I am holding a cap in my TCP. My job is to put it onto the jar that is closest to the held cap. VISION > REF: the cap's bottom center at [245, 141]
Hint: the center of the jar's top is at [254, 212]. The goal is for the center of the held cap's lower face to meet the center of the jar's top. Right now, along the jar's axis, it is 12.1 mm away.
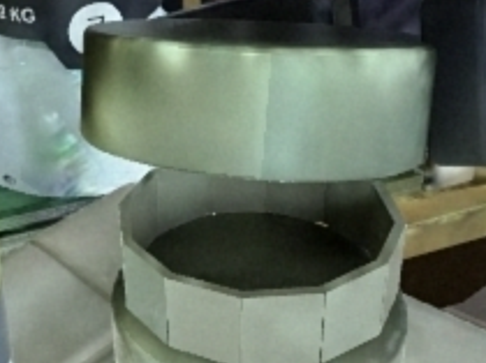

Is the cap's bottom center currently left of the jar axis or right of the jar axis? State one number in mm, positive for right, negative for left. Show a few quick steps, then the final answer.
Bottom at [245, 141], jar at [254, 212]
Gap along the axis ≈ 12.1 mm
Pushed straight on, it lands at [243, 219]
Its miss has a component of 11.0 px left
Scale that way ≈ 7.46 px/mm
Offset = 11.0 / 7.46 = 1.5 mm
Answer: -1.5

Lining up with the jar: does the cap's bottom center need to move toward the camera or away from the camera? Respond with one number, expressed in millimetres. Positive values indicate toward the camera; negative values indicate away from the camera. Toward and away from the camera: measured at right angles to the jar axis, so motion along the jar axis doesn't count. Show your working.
Bottom at [245, 141], jar at [254, 212]
Gap along the axis ≈ 12.1 mm
Pushed straight on, it lands at [243, 219]
Its miss has a component of 7.1 px toward the camera
Scale that way ≈ 3.94 px/mm
Offset = 7.1 / 3.94 = 1.8 mm
Answer: -1.8

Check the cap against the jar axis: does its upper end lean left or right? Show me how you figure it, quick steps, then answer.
Bottom at [245, 141]
10 mm back along its center line: [251, 65]
If it were straight, that would be at [246, 71]
The difference has a component of 5.3 px right
At about 8.14 px/mm, that's 5.3 / 8.14 = 0.7 mm
Its upper end leans asin(0.7 / 10) = 4° that way, so its bottom points left
Answer: Right

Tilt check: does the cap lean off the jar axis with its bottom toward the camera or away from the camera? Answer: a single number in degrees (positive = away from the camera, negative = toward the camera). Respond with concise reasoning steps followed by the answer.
If it were straight, the cap would be seen about 61° from end-on
It's seen about 79° from end-on
Its upper end leans 79 - 61 = 18° away from the camera, so its bottom points toward the camera
Answer: -18
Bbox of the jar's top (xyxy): [118, 146, 402, 297]
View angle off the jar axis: 57 degrees
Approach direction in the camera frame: [0.11, 0.85, 0.51]
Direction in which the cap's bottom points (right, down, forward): [-0.02, 0.97, 0.26]
